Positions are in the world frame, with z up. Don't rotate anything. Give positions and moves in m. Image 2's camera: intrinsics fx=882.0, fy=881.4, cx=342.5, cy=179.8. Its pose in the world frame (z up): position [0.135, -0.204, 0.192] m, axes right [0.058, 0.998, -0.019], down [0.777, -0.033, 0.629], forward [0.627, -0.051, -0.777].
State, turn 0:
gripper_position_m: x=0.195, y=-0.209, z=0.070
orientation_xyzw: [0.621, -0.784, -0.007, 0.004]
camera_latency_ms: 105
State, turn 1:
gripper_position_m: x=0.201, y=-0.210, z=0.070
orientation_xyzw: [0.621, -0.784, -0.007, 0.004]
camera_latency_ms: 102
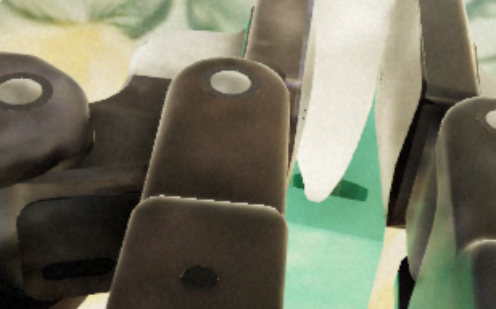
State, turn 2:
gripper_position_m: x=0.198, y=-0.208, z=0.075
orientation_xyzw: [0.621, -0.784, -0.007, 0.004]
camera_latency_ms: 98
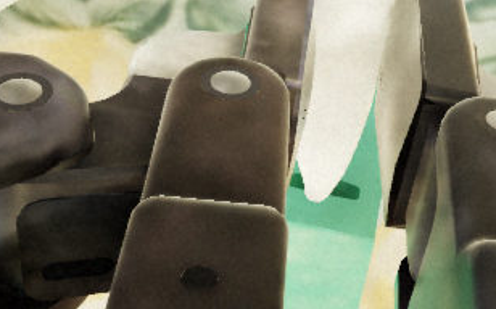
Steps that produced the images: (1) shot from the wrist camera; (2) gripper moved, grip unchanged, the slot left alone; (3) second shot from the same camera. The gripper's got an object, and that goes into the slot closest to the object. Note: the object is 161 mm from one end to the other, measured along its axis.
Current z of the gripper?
0.075 m
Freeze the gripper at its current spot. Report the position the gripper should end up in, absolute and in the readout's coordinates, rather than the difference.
x=0.198, y=-0.208, z=0.075
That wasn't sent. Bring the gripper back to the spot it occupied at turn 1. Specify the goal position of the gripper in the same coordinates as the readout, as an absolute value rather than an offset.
x=0.201, y=-0.210, z=0.070
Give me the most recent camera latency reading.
98 ms
